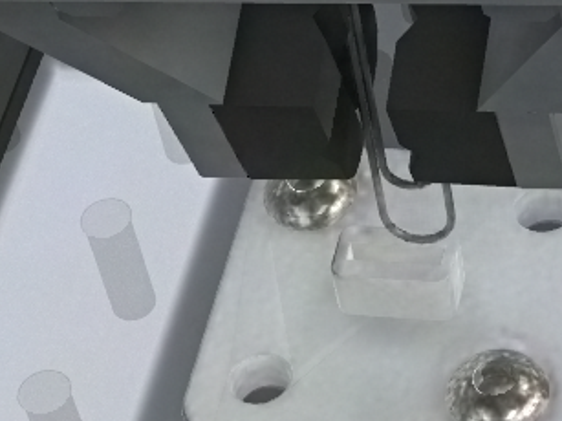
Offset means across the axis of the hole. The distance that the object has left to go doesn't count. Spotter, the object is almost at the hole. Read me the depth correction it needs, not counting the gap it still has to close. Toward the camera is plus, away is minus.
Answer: -2 mm
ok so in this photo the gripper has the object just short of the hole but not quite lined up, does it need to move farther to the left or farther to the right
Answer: farther to the left
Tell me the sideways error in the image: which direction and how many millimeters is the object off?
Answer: Right, 3 mm
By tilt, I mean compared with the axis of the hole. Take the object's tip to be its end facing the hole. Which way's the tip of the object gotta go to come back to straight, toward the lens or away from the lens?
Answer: Away
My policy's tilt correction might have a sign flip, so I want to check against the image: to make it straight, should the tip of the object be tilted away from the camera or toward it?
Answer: The tip should be tilted away from the camera.
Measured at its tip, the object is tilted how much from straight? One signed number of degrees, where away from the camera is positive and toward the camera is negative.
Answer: -2°
